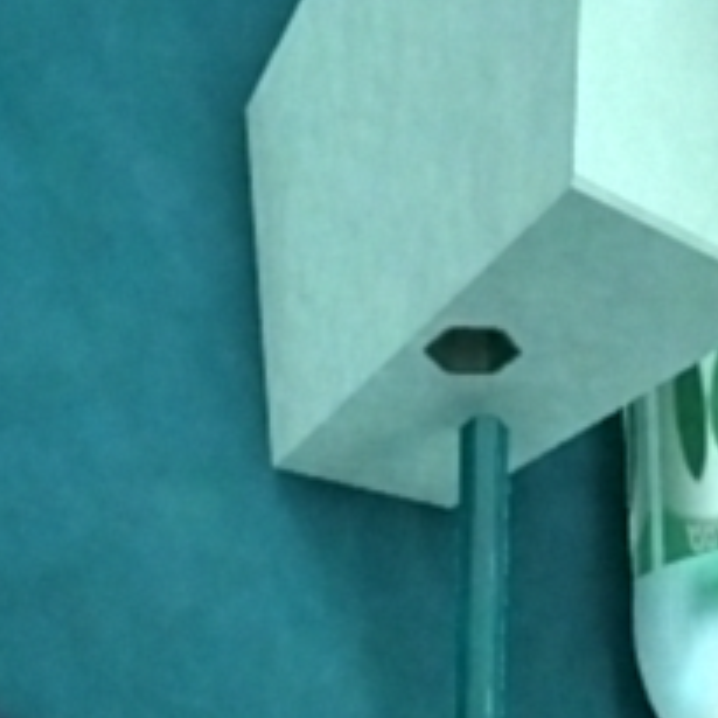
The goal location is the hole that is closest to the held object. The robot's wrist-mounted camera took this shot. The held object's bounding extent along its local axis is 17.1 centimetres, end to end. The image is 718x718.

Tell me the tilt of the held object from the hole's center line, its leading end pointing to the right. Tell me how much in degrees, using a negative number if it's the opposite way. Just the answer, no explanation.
1
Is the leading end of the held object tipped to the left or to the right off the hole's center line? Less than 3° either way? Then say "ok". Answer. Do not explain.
ok
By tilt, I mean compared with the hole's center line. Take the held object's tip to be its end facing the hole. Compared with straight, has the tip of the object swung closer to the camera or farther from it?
farther
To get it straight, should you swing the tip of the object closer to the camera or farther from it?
closer
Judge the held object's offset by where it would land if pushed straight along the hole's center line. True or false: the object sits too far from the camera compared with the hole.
True
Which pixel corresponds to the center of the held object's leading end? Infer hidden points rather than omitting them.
(484, 425)
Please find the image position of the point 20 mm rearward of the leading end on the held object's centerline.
(481, 588)
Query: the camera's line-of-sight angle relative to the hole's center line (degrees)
67
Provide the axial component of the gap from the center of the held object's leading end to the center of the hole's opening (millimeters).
3.4
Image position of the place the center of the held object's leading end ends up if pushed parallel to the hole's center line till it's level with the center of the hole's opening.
(484, 395)
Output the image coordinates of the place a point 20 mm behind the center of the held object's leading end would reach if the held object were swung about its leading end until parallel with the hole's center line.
(484, 591)
